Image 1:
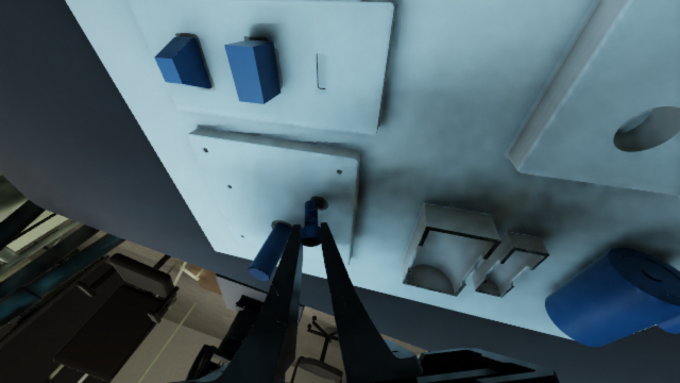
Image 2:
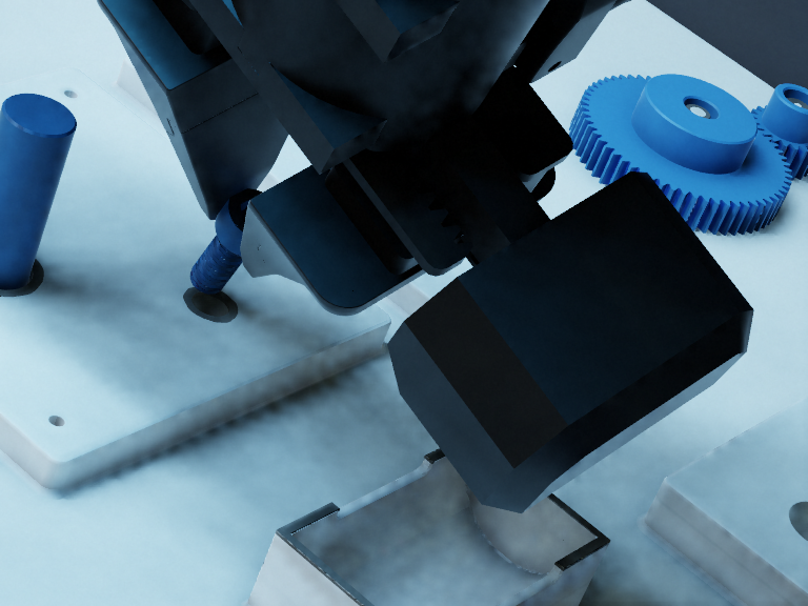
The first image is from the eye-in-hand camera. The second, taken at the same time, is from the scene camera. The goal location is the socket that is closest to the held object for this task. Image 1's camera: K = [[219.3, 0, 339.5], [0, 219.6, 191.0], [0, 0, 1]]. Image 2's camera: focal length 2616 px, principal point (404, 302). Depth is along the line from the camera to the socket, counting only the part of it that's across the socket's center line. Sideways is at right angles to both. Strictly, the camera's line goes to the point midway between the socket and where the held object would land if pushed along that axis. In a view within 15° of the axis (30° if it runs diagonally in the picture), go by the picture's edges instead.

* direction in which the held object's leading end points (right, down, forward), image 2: [-0.43, 0.49, 0.75]
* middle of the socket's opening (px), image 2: (210, 304)
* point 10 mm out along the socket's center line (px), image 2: (223, 268)
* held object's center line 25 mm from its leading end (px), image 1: (311, 237)
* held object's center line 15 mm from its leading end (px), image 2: (232, 244)

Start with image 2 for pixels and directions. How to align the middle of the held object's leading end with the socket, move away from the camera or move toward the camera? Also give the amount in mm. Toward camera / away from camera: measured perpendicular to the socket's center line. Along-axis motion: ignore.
toward, 4.1 mm
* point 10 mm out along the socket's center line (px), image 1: (314, 213)

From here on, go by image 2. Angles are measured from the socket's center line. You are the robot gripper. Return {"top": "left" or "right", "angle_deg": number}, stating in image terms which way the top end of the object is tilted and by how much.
{"top": "right", "angle_deg": 11}
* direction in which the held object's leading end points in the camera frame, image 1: [-0.09, -0.77, 0.63]
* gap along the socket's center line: 3.3 mm
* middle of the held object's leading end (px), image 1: (310, 203)
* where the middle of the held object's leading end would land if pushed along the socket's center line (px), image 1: (312, 200)
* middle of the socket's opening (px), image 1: (319, 203)
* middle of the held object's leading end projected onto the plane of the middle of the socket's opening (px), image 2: (202, 290)
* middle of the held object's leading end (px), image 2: (206, 278)
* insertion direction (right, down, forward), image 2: [-0.32, 0.78, 0.53]

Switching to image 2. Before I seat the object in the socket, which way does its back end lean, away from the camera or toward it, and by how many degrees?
Toward the camera, by 19 degrees.

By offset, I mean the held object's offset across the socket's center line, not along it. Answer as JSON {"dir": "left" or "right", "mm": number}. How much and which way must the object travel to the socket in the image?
{"dir": "right", "mm": 2.8}
